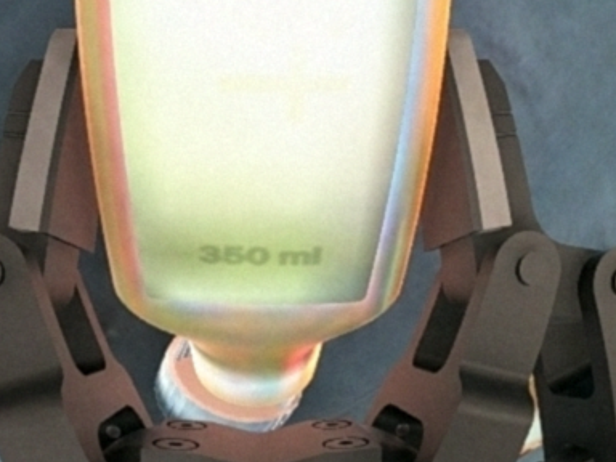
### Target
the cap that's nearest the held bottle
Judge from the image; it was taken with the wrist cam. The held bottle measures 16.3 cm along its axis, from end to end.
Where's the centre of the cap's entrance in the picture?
(236, 369)

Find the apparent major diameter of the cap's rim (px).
129

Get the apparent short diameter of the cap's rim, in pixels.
84

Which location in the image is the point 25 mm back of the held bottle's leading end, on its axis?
(256, 302)

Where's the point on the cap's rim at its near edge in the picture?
(212, 409)

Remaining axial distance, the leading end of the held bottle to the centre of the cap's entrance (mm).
7.5 mm

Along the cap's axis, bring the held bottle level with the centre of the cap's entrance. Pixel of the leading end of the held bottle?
(245, 374)

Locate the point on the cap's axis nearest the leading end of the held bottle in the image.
(245, 353)

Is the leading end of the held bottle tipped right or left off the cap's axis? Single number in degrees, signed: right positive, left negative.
15

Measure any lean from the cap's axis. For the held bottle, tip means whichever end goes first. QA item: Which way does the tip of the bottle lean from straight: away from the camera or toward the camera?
The tip leans 15° away from the camera.

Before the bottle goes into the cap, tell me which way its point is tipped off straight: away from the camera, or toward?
Away
